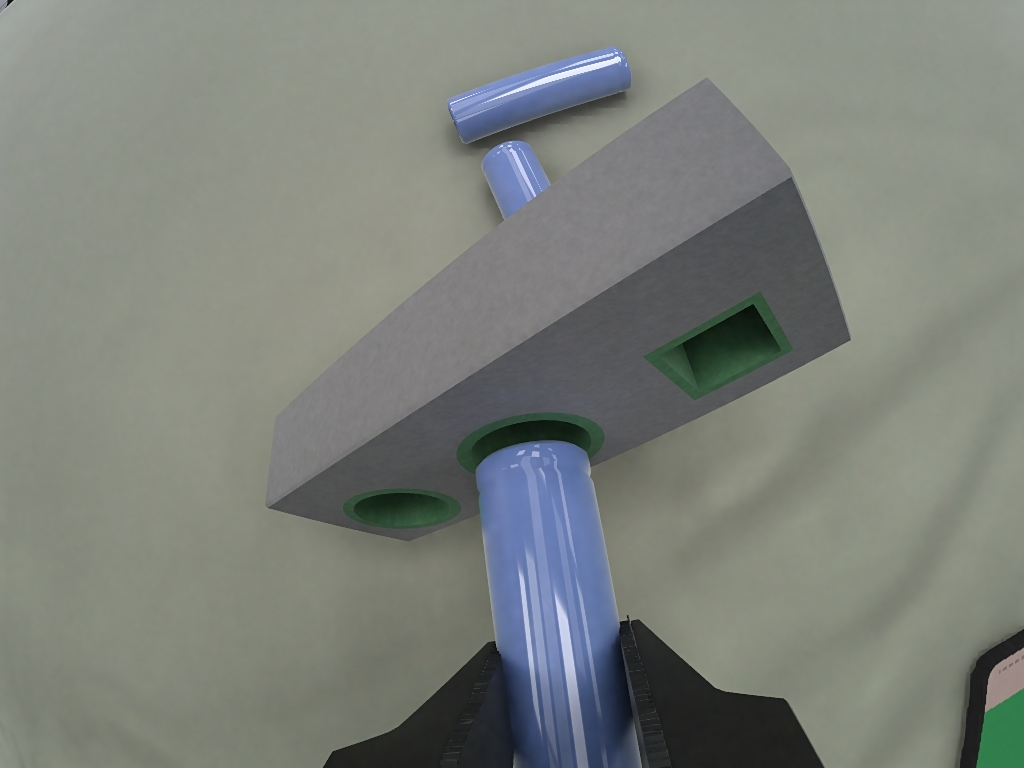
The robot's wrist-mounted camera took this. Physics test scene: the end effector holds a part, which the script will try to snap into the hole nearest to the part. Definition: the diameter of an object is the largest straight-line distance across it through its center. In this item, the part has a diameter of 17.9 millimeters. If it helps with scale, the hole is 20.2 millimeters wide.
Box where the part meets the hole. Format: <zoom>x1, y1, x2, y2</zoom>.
<zoom>210, 148, 830, 768</zoom>
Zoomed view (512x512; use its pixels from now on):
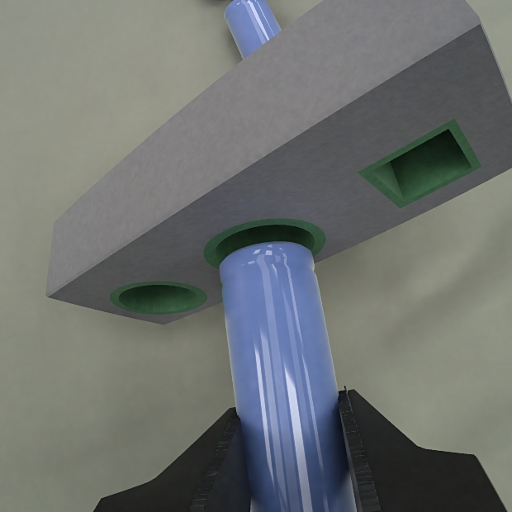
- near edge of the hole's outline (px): [261, 225]
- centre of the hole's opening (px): [265, 249]
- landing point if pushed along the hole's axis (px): [263, 244]
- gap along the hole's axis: 2.9 mm
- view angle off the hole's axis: 64.5°
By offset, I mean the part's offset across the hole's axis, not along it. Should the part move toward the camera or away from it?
away
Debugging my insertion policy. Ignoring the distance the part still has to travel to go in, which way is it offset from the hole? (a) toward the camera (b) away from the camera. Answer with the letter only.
a
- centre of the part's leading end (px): [265, 258]
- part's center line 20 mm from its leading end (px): [281, 361]
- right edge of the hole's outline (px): [314, 242]
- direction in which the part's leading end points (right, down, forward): [-0.13, -0.86, 0.49]
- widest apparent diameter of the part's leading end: 93 px
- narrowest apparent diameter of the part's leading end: 32 px
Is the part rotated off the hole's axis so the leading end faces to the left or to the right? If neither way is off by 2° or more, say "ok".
ok
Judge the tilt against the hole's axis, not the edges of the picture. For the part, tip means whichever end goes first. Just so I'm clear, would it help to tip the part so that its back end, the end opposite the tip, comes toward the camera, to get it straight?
Yes
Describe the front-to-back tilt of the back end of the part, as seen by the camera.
Leaning away from the camera
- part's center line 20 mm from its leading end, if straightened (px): [279, 360]
